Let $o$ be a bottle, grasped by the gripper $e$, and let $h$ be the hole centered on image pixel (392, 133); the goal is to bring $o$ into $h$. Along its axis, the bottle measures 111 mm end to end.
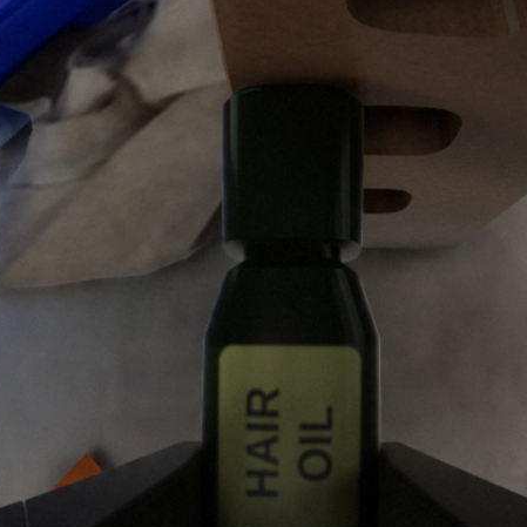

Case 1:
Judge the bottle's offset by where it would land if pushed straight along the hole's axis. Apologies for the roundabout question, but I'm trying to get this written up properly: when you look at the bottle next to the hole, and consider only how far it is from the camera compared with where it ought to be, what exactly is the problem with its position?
It's too close to the camera

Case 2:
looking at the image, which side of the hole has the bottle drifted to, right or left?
left

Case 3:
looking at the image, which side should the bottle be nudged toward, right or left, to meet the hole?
right

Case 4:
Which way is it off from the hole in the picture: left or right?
Left
